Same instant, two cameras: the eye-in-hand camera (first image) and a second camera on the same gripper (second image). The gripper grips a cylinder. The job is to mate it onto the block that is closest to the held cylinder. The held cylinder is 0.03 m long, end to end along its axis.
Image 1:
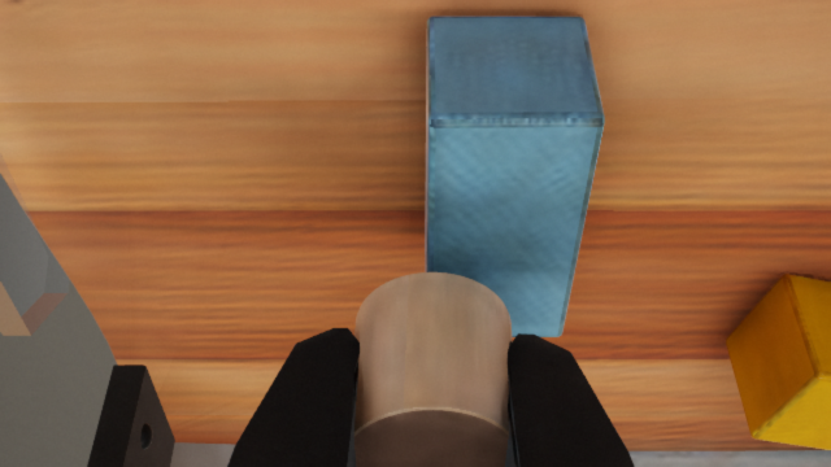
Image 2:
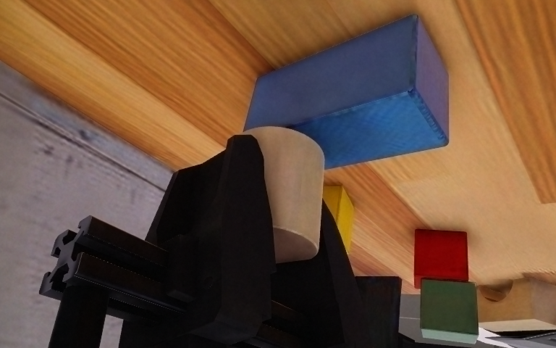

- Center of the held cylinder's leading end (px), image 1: (433, 324)
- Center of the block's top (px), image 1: (504, 245)
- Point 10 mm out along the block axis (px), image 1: (507, 287)
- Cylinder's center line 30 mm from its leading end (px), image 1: (431, 462)
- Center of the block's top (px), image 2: (337, 144)
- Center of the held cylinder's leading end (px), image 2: (277, 155)
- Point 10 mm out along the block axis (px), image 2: (333, 171)
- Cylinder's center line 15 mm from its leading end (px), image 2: (271, 198)
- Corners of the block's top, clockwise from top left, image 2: (238, 141), (413, 89), (450, 147), (287, 179)
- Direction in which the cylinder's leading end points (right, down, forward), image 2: [0.12, -0.84, 0.53]
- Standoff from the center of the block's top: 9.0 mm
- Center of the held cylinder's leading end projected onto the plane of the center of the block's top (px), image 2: (282, 131)
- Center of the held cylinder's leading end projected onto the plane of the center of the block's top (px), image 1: (432, 287)
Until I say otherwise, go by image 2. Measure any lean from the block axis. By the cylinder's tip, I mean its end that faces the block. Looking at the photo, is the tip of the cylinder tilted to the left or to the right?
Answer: To the left.
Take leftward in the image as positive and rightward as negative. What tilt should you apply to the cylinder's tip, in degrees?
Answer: -3.5°
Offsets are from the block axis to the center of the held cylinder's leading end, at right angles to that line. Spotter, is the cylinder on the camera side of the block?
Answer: Yes
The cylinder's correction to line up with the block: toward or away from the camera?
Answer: Away
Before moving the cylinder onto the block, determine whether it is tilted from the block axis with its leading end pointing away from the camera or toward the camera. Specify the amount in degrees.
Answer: Away, 4.5°
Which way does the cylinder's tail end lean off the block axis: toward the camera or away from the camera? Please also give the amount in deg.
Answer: Toward, 4.5°
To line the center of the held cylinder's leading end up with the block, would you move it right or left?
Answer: Right
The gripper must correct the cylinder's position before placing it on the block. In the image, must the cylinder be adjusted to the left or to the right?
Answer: To the right
